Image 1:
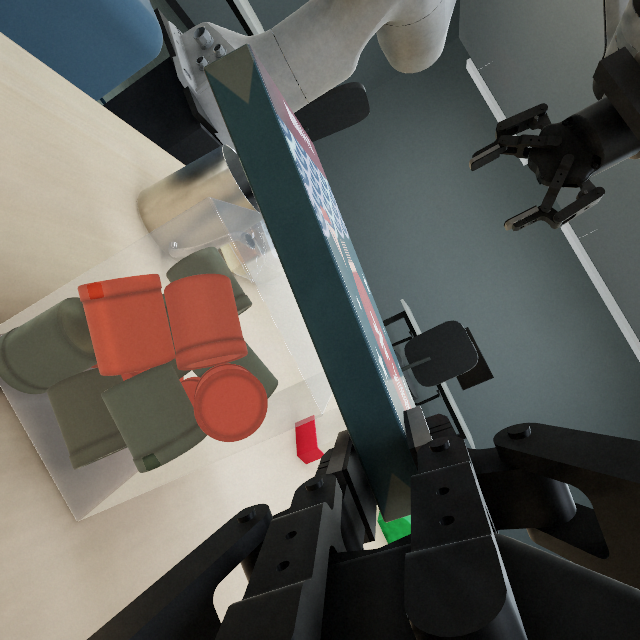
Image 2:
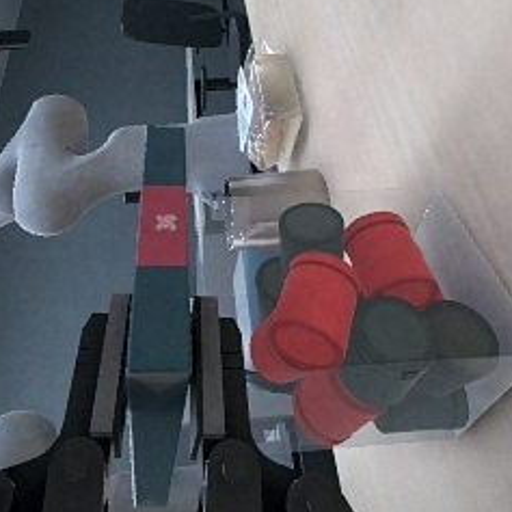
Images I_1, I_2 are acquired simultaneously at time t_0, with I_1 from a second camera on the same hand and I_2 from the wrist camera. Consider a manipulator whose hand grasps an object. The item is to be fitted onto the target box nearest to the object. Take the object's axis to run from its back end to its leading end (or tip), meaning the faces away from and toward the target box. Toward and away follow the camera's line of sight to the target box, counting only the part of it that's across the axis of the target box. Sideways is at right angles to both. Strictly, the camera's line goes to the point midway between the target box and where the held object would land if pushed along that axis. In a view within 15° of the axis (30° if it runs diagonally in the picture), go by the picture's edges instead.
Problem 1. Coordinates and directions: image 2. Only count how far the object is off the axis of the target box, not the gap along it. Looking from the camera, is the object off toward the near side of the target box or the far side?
Near side
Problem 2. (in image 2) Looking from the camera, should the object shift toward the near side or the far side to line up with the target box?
Far side
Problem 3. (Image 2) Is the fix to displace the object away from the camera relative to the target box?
Yes
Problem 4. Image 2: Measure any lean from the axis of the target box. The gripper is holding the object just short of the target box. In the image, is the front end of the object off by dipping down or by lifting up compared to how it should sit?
down
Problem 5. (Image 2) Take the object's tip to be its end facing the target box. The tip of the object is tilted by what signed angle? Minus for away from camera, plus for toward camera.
-4°
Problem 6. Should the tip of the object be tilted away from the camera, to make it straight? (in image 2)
No
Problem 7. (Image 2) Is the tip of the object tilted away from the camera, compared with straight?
Yes
